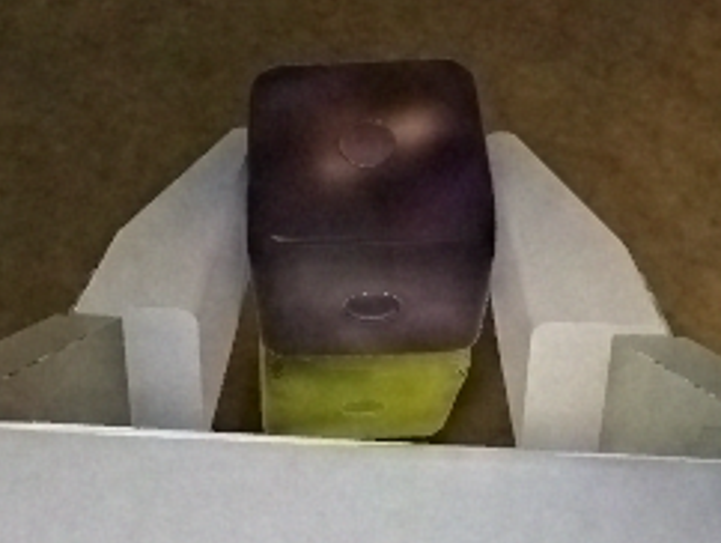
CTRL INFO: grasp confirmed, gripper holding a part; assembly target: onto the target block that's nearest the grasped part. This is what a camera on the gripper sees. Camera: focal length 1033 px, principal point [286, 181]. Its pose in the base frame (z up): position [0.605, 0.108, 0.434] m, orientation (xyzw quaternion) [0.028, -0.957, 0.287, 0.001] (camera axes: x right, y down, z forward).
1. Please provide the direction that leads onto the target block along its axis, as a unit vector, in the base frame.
[0.00, 0.00, -1.00]

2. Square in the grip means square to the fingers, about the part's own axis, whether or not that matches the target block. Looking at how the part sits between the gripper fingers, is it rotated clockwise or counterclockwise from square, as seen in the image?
Counterclockwise

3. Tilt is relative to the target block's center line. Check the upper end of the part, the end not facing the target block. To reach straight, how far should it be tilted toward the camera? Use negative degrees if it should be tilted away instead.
2°

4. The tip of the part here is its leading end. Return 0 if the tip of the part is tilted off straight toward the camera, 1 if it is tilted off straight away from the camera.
0

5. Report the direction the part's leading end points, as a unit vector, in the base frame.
[-0.07, 0.05, -1.00]

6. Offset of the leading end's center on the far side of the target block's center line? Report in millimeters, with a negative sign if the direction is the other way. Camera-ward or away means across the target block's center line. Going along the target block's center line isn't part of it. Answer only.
0

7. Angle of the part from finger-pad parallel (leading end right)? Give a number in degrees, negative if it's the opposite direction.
-1

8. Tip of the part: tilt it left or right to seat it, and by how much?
Left by 4°

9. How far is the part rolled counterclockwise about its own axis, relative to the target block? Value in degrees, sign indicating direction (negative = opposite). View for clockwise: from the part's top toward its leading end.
-2
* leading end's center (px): [363, 269]
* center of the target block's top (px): [360, 276]
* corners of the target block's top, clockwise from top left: [262, 198], [443, 193], [469, 362], [269, 369]
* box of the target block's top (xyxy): [262, 193, 469, 369]
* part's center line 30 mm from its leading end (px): [366, 165]
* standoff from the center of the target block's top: 2 mm
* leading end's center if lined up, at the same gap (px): [361, 270]
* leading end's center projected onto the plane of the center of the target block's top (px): [362, 276]
